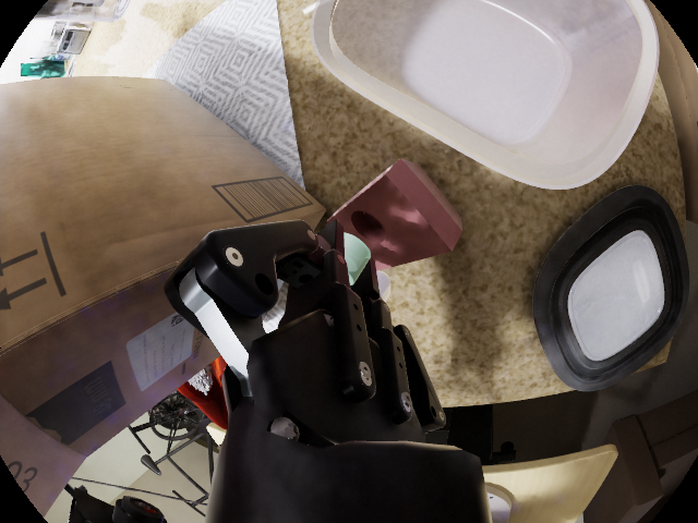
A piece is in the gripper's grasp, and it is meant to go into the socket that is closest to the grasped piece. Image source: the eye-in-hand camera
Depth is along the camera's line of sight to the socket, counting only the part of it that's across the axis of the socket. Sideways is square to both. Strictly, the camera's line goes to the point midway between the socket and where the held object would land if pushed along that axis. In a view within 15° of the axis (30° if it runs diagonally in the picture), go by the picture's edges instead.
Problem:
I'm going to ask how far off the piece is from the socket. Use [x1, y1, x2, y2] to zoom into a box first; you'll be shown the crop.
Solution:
[320, 180, 430, 290]
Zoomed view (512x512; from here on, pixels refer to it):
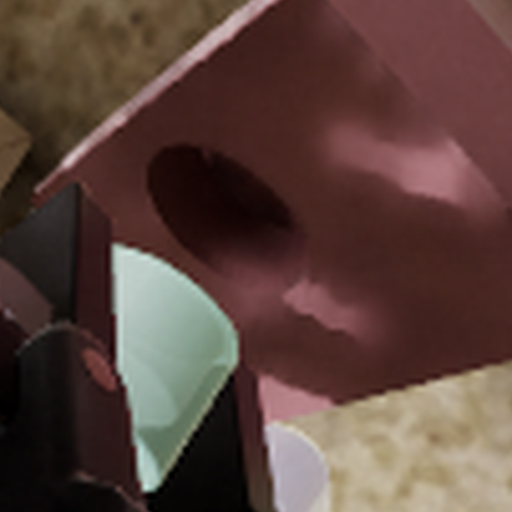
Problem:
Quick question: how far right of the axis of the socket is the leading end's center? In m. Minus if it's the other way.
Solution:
0.0007
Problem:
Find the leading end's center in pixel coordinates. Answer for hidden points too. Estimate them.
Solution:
(157, 309)
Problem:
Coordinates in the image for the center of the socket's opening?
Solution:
(225, 220)
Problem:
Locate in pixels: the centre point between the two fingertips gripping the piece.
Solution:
(109, 327)
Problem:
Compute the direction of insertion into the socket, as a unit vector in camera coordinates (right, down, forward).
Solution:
[0.59, -0.70, 0.40]
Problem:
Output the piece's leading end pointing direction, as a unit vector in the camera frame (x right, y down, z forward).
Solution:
[0.52, -0.76, 0.39]
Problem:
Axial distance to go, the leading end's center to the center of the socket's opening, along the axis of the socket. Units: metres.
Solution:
0.0177 m
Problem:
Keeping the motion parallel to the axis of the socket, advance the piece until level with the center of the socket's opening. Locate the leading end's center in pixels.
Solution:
(234, 219)
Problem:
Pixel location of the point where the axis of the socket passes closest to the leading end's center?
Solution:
(149, 309)
